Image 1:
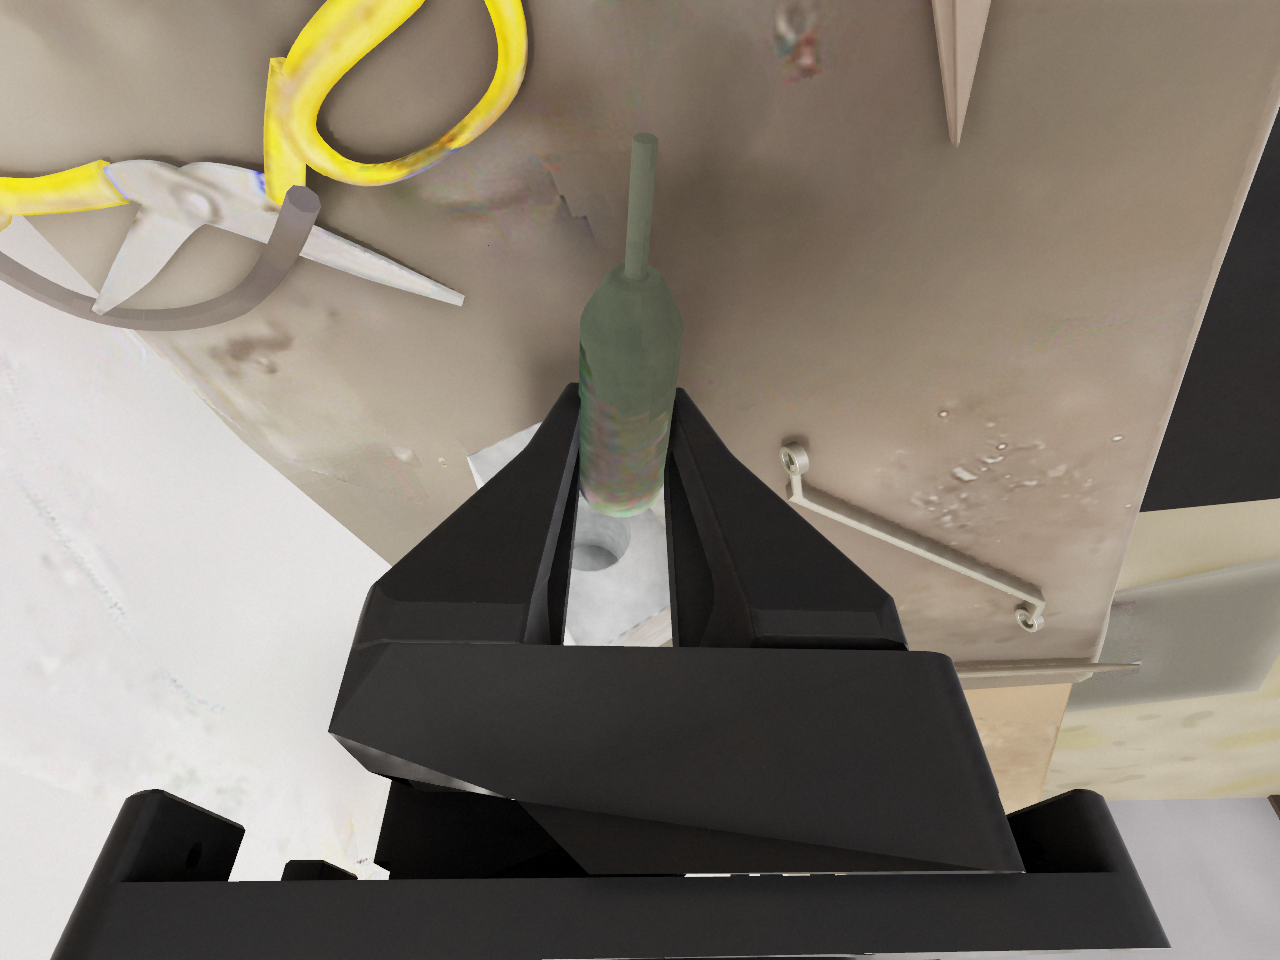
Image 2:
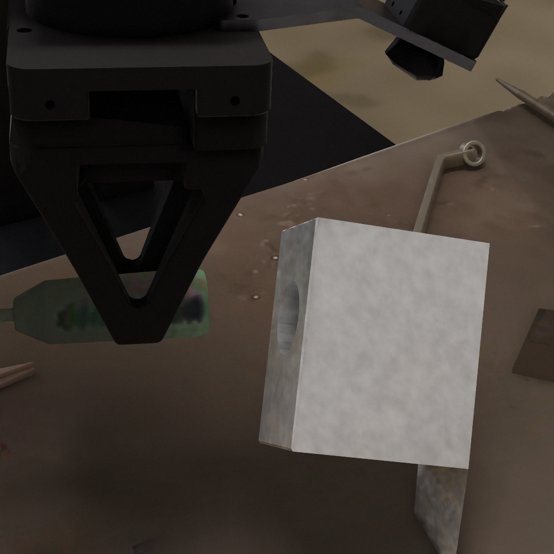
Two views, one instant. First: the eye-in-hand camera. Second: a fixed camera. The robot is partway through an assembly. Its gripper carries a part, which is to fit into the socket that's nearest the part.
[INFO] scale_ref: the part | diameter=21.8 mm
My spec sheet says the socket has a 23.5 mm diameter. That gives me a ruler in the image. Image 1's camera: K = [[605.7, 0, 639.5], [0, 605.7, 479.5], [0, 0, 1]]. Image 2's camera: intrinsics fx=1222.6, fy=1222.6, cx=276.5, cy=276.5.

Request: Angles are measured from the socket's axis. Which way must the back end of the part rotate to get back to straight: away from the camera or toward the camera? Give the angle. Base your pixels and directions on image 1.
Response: Toward the camera, 13°

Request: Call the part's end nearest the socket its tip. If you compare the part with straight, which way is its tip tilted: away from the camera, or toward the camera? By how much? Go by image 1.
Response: Toward the camera, 13 degrees

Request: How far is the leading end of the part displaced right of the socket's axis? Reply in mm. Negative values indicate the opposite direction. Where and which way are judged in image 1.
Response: +7

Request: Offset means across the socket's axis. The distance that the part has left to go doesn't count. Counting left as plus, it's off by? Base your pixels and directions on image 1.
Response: -7 mm

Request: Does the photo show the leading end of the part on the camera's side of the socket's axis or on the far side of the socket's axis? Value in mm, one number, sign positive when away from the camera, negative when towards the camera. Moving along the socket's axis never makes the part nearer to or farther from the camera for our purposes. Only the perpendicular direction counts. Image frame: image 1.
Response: +2

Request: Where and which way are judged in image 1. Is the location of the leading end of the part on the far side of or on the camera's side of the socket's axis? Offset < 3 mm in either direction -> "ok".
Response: ok
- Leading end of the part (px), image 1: [620, 486]
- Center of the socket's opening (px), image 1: [590, 532]
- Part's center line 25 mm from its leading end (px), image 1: [625, 415]
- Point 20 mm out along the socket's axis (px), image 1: [590, 502]
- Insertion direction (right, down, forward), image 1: [-0.08, 0.46, 0.88]
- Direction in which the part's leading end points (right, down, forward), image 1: [-0.07, 0.65, 0.76]
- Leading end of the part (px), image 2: [205, 301]
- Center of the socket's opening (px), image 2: [287, 317]
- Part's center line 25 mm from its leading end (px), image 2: [126, 307]
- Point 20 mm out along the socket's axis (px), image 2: [226, 309]
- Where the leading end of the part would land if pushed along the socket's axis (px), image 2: [282, 311]
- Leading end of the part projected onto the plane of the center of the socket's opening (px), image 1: [615, 526]
